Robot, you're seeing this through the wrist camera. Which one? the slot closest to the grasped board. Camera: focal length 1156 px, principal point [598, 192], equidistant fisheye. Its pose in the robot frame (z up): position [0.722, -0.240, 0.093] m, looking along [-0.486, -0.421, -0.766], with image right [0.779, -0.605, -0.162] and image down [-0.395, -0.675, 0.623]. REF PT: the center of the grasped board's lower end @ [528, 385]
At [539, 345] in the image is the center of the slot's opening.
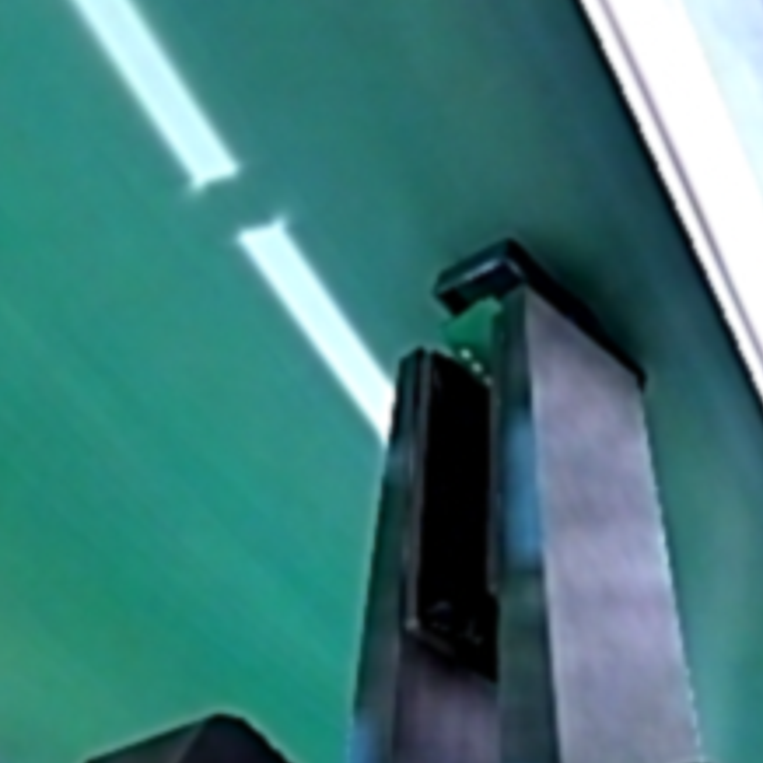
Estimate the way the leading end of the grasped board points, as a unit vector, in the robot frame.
[-0.16, -0.23, -0.96]
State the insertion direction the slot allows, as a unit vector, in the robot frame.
[0.00, 0.00, -1.00]
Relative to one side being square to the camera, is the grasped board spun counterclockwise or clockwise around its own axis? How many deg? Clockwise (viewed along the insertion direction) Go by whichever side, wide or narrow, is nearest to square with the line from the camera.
Clockwise, 32°
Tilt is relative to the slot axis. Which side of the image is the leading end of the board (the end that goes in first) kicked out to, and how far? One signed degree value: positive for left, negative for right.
-5°
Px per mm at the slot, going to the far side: 4.5
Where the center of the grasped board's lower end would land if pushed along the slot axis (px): [540, 344]
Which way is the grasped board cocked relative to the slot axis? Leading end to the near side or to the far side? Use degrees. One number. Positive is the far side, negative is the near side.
16
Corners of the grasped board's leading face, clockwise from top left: [437, 327], [495, 291], [618, 441], [559, 472]
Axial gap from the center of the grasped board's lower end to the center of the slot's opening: 8.2 mm
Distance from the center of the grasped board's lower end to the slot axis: 0.3 mm
